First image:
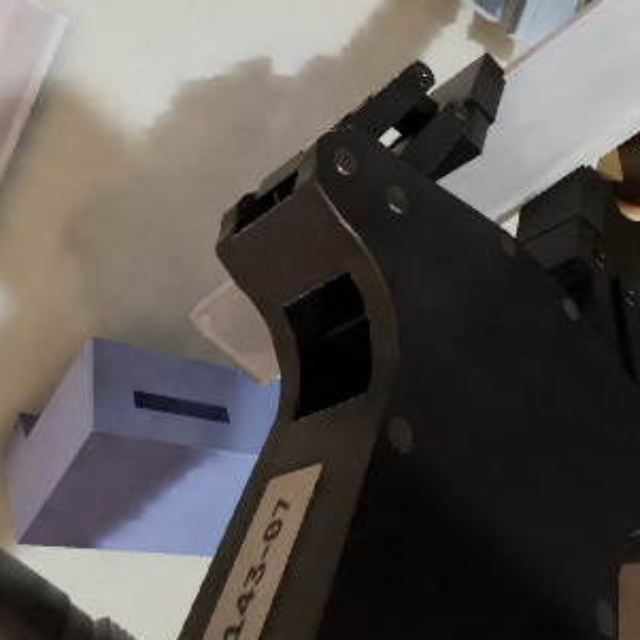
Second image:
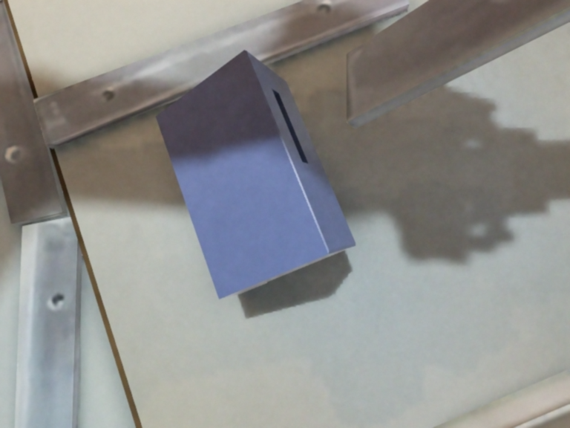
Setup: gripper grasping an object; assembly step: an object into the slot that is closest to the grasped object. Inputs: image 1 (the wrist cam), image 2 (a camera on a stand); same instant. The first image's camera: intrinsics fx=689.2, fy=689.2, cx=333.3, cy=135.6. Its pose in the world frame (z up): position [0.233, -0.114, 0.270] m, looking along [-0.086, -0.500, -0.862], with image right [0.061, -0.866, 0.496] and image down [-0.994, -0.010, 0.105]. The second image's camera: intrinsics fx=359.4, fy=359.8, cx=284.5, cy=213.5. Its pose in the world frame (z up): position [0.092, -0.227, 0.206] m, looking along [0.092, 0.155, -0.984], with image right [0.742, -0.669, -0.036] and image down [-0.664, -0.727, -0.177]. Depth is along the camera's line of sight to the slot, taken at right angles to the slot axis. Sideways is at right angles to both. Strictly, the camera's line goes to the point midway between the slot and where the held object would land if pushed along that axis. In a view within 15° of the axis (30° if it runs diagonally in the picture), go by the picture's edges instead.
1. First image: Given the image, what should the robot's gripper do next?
Tilt the object's tail end 15 deg left and 8 deg away from the camera, pivoting on its leading end. Turn it 24 deg counterclockwise, as seen from its tail end. Then guide it straight in.
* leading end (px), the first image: (225, 349)
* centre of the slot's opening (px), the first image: (183, 407)
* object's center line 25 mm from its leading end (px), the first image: (282, 309)
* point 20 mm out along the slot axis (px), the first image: (215, 362)
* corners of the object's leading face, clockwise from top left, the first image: (190, 311), (264, 376), (260, 388), (184, 322)
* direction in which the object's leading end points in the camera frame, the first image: [-0.70, 0.58, 0.41]
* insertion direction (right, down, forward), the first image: [-0.54, 0.79, 0.28]
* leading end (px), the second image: (348, 91)
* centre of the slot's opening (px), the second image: (290, 126)
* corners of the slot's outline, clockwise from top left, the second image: (271, 88), (278, 93), (308, 163), (302, 161)
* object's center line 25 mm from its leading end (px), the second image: (414, 54)
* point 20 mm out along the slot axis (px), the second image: (334, 99)
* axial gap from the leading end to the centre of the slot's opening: 25.6 mm
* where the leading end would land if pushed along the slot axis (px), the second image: (290, 126)
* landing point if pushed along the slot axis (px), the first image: (184, 408)
